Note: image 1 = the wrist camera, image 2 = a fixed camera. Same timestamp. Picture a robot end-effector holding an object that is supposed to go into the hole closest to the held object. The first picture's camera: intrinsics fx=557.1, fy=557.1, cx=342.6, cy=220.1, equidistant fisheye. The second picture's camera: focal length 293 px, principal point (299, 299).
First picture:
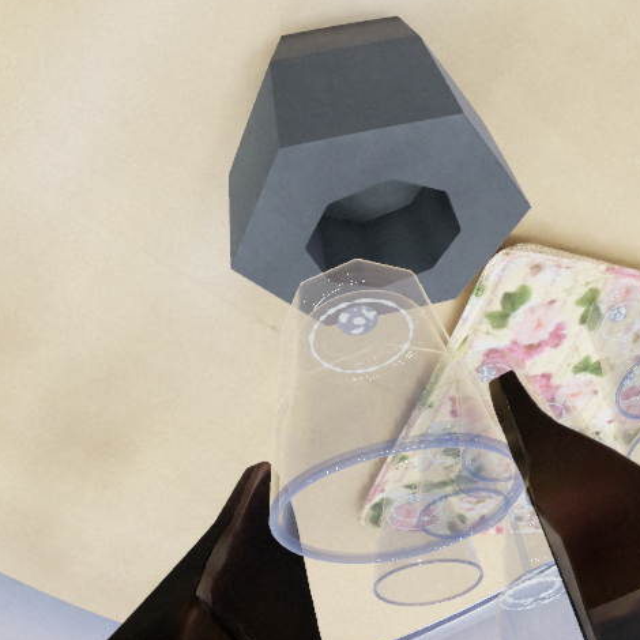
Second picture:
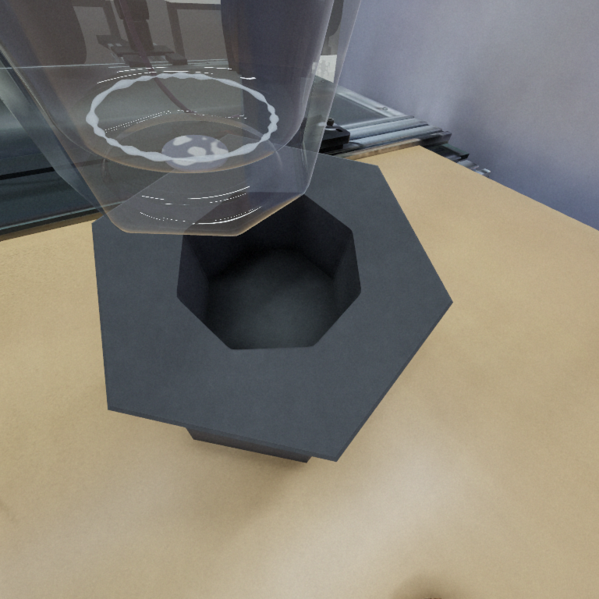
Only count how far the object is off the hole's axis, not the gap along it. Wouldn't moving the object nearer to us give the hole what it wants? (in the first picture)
No
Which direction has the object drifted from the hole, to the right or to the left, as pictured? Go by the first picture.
It has drifted to the left.
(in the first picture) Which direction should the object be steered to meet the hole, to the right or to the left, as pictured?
It should be steered to the right.
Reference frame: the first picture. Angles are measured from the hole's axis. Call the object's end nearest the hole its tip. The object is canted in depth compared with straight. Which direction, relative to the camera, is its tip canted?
Away from the camera
